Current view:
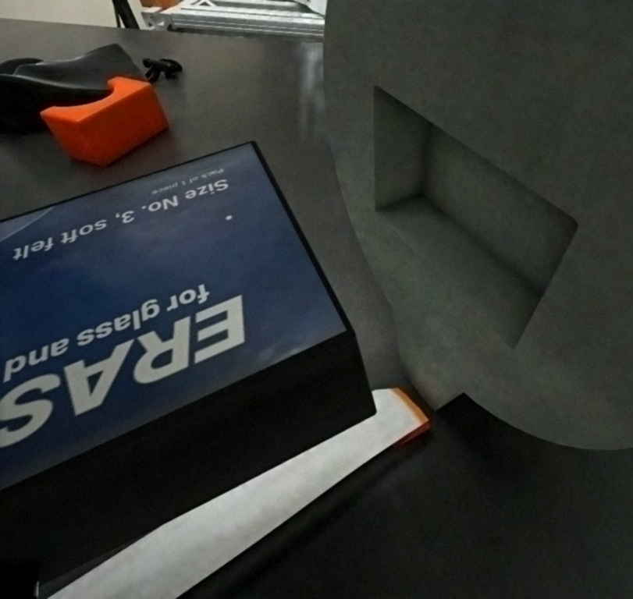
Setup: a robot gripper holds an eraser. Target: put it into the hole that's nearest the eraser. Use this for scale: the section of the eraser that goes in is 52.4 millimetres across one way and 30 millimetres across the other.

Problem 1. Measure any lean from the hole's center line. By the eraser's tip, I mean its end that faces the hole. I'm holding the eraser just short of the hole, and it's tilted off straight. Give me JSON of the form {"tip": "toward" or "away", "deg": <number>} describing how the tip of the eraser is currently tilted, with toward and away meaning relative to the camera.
{"tip": "toward", "deg": 9}
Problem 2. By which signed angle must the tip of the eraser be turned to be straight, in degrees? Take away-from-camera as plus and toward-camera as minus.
+9°
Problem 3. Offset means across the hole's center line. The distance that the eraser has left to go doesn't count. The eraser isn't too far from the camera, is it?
Yes, it is.
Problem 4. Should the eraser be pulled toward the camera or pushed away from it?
pulled
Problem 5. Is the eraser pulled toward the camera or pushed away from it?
pushed
